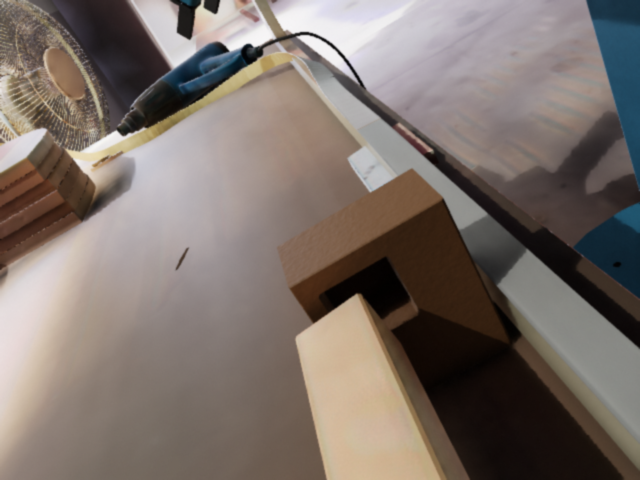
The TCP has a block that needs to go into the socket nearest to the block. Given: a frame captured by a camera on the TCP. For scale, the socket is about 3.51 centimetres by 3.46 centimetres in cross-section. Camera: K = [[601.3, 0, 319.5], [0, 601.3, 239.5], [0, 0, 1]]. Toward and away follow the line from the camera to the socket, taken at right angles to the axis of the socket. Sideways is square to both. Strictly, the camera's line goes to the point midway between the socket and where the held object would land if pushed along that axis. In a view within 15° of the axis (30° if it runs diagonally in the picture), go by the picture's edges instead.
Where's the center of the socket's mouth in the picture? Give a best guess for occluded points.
(370, 304)

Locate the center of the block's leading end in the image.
(348, 340)

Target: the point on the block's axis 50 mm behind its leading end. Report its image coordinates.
(377, 418)

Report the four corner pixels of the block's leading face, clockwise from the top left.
(293, 336), (358, 290), (401, 343), (339, 386)

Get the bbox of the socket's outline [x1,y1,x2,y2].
[317, 254, 420, 351]

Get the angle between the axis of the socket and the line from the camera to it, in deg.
34.6 deg

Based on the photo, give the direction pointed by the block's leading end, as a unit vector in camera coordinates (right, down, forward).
[-0.16, -0.40, 0.90]

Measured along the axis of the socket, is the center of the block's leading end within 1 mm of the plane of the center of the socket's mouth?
No

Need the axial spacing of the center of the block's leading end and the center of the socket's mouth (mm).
10 mm

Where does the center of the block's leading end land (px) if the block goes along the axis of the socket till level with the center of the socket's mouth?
(343, 328)

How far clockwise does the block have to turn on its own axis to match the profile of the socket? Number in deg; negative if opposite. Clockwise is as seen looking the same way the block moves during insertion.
6.6

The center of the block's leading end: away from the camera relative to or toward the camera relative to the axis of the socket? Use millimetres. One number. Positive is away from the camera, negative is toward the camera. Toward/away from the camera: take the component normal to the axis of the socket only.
5

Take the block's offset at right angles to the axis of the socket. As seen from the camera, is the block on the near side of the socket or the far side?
far

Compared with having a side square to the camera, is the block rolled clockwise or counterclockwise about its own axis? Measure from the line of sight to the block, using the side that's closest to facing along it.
Counterclockwise

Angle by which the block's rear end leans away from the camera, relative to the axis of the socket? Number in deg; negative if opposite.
-1.7

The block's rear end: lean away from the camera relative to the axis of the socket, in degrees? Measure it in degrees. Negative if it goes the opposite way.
-1.7

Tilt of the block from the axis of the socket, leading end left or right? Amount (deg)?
Right, 1.1 deg
